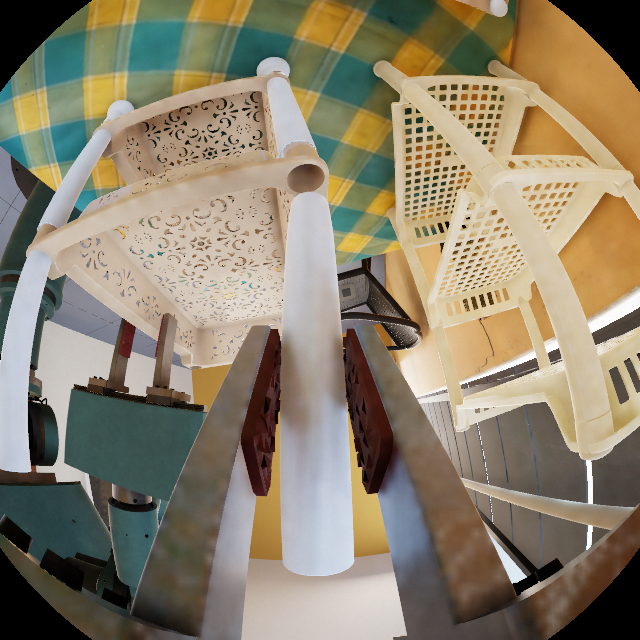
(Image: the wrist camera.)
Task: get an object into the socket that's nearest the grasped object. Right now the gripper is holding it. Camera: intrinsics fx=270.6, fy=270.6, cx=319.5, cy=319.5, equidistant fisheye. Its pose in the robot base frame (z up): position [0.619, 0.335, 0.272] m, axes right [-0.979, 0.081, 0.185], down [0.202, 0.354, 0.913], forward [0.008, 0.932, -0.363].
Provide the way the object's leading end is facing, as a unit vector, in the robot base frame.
[-0.15, 0.10, -0.98]
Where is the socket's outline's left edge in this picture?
(287, 183)
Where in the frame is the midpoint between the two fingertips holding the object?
(312, 354)
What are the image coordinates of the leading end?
(309, 205)
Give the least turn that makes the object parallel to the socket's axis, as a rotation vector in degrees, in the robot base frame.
[-6, -8, 0]
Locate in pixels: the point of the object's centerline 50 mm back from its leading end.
(311, 314)
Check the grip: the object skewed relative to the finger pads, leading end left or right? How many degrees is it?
0°
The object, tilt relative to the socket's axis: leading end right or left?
Right
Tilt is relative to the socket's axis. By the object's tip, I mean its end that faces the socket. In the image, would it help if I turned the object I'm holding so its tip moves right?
No
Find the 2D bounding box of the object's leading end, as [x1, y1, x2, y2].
[290, 190, 328, 219]
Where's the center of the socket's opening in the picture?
(305, 179)
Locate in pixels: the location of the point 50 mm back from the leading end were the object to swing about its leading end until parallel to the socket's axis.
(336, 318)
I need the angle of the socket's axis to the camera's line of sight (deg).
39°
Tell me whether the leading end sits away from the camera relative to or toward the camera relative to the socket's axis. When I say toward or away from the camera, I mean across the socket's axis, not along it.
Away
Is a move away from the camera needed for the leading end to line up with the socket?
No
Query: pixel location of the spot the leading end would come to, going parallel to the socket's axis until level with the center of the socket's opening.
(304, 185)
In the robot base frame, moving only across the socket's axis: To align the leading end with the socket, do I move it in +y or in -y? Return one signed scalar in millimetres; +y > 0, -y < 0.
-4
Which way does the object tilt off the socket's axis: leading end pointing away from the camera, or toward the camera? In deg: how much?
Away, 6°
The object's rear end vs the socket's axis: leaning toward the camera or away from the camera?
Toward
